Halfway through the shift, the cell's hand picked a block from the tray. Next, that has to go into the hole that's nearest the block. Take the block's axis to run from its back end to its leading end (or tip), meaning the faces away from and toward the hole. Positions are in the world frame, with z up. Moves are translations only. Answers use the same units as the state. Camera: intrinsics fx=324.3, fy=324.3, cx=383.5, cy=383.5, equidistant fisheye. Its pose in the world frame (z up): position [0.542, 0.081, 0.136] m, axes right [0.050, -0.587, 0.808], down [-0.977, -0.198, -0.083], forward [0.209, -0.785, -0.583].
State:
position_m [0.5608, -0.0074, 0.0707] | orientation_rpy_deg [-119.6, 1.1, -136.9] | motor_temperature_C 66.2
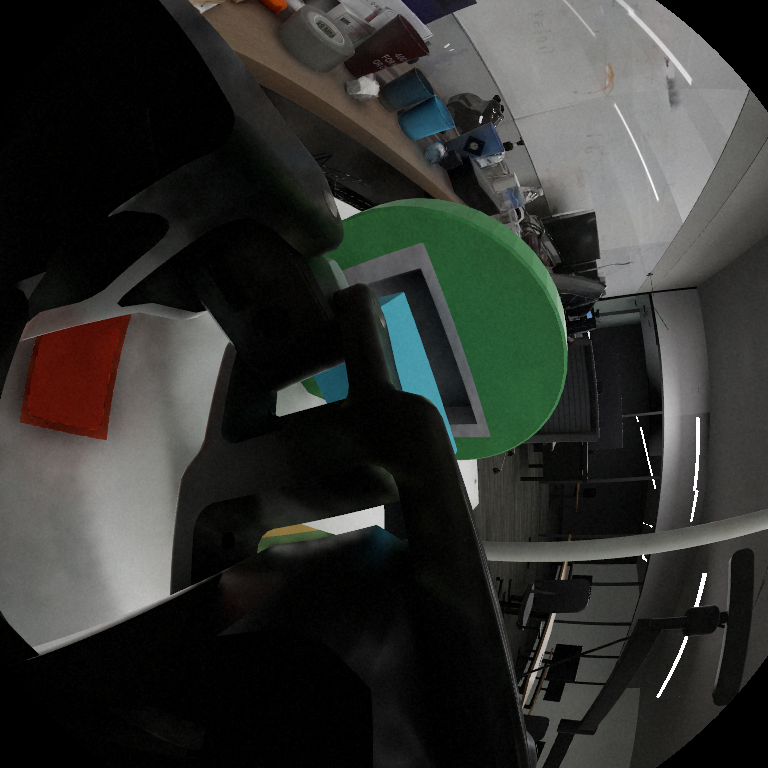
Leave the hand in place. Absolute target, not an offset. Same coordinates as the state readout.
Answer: [0.5608, -0.0074, 0.0707]

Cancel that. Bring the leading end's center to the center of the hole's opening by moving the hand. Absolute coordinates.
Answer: [0.5707, -0.0159, 0.0705]

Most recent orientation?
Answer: [-119.6, 1.1, -136.9]
